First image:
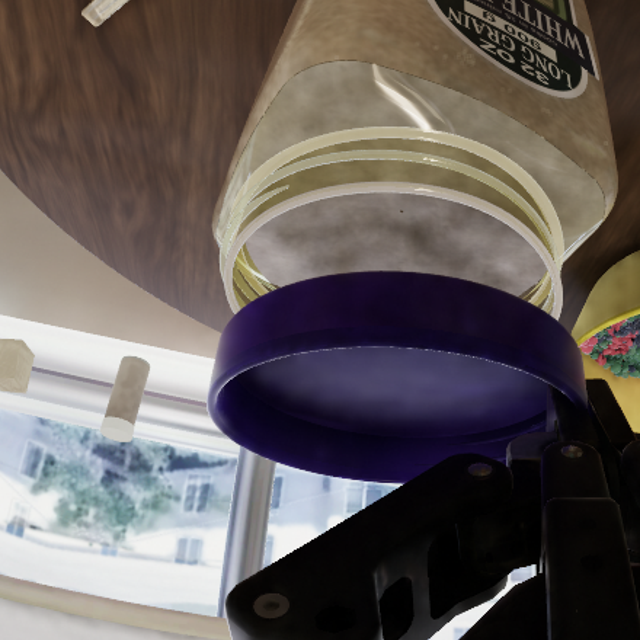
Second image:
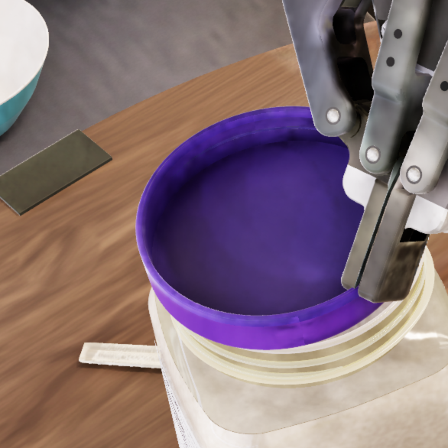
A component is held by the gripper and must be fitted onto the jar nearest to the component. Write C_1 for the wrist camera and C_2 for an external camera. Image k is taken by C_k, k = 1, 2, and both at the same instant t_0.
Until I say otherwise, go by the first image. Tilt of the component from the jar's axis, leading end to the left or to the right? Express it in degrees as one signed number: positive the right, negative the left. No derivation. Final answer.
-2

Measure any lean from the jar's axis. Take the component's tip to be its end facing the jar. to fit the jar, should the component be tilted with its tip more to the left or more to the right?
right

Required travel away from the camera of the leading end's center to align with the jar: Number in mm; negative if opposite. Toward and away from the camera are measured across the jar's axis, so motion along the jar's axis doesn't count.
-7.6

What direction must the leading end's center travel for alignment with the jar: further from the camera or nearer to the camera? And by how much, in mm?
Nearer, 7.6 mm

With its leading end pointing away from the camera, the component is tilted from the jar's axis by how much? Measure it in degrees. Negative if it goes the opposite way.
-4

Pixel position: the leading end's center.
(401, 370)

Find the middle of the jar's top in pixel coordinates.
(390, 307)

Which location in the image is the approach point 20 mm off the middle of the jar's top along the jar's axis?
(384, 375)

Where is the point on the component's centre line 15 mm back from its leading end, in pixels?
(398, 425)

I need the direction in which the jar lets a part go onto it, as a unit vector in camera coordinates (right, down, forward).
[0.02, -0.89, 0.46]

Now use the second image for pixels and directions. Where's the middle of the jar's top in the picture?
(294, 253)

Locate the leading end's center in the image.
(281, 242)

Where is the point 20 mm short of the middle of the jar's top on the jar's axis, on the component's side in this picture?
(287, 211)

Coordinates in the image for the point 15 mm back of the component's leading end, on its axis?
(274, 212)

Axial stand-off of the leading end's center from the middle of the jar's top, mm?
13.8 mm

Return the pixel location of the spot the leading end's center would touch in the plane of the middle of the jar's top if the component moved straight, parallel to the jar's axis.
(286, 271)

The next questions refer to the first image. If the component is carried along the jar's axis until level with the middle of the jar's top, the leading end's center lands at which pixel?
(404, 325)
